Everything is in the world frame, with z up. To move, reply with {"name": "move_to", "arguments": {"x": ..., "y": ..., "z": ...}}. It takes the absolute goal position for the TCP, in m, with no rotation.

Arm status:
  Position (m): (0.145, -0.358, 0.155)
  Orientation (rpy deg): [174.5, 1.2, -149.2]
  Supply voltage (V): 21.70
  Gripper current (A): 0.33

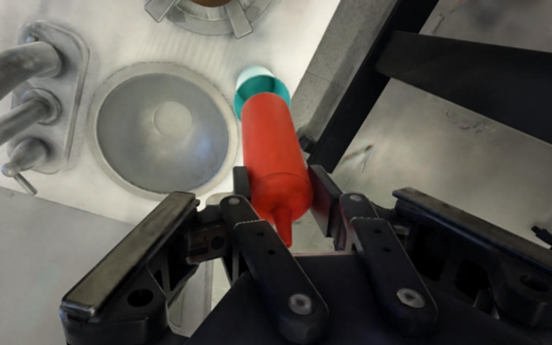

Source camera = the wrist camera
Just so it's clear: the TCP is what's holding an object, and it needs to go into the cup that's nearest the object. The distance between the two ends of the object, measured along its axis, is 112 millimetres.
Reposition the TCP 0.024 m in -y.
{"name": "move_to", "arguments": {"x": 0.145, "y": -0.382, "z": 0.155}}
